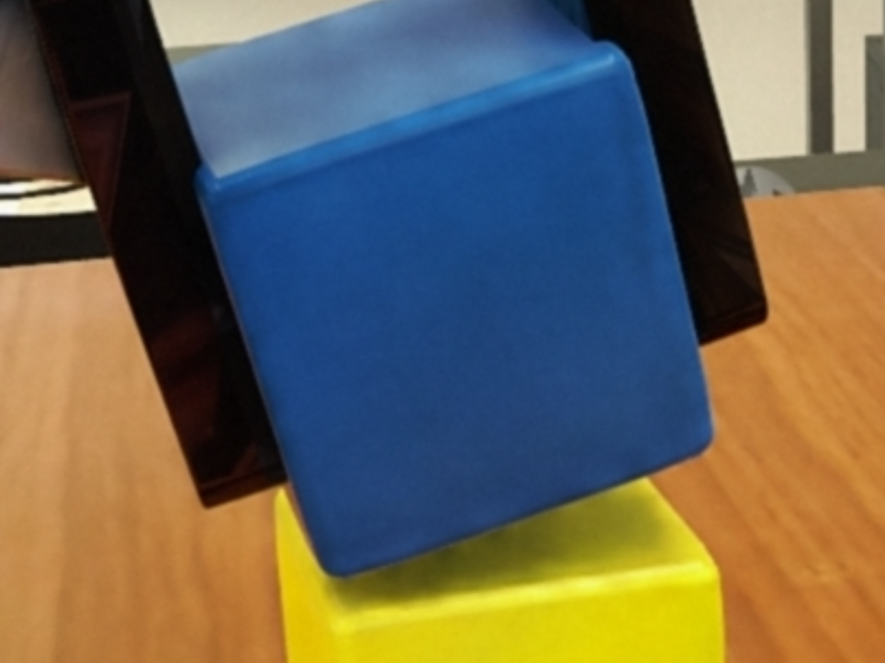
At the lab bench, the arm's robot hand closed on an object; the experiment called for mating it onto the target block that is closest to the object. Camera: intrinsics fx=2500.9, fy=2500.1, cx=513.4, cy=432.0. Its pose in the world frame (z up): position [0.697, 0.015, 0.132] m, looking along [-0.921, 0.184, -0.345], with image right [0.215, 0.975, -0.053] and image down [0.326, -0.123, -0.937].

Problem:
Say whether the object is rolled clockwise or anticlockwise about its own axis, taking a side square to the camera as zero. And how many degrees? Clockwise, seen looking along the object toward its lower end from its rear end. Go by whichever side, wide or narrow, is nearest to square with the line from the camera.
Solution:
anticlockwise, 7.6°
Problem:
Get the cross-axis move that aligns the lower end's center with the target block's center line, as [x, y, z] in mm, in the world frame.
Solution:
[-0.4, 0.2, 0.0]
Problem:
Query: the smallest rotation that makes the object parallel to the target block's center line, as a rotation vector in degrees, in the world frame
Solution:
[-12, -4, 0]
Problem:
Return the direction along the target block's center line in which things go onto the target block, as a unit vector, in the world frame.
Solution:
[0.00, 0.00, -1.00]
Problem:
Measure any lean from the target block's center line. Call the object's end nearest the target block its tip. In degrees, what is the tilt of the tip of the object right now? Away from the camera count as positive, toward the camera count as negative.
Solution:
+6.3°
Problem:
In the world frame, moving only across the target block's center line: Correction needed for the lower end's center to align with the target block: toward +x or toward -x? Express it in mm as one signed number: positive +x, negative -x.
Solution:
0
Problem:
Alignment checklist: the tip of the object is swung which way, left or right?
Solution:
right
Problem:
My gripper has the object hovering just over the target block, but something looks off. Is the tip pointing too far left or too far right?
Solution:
Too far right.
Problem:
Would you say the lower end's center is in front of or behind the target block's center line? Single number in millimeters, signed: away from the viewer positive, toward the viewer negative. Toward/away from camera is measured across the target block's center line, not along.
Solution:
0
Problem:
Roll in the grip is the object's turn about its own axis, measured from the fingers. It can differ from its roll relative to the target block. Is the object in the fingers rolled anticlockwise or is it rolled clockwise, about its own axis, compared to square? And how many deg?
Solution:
anticlockwise, 1.8°
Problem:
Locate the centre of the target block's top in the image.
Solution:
(485, 516)
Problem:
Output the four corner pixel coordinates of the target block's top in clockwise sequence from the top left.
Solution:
(268, 475), (618, 429), (727, 561), (326, 619)
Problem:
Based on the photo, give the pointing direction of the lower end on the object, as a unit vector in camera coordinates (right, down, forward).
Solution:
[0.23, 0.87, 0.44]
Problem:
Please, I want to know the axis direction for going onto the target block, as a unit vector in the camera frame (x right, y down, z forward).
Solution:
[0.05, 0.94, 0.34]
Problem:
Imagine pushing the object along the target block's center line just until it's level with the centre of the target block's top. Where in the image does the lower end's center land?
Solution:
(483, 518)
